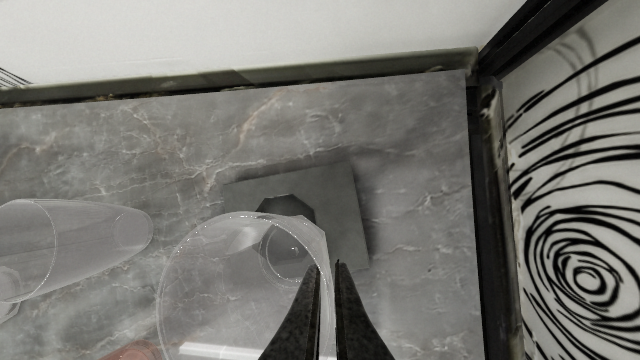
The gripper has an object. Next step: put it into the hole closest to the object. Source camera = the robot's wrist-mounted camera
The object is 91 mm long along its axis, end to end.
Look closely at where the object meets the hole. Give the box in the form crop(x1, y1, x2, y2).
crop(220, 160, 420, 360)
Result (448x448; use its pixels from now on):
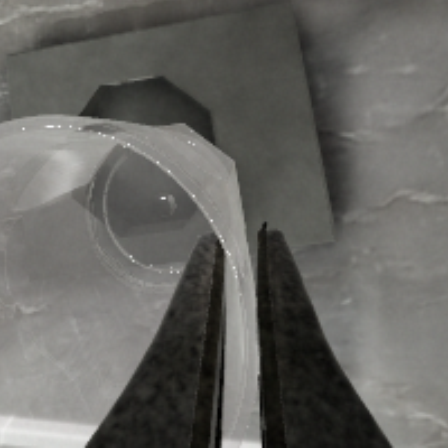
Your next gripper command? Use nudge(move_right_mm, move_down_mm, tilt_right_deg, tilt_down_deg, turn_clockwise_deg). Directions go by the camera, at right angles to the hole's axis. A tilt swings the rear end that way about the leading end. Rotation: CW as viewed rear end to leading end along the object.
nudge(-11.3, -19.2, 0, 0, 0)
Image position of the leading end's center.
[165, 203]
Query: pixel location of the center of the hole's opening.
[140, 154]
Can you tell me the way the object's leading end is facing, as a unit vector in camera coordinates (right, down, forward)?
[0.12, 0.10, 0.99]
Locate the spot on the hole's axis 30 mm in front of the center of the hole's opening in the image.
[113, 168]
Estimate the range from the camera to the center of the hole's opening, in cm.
18.5 cm
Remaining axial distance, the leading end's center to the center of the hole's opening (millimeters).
Hard to tell at this size: roughly 0 to 15 mm. A closer look would help.
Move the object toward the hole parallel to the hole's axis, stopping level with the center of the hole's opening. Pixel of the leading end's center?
[166, 202]
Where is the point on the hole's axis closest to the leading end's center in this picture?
[139, 155]
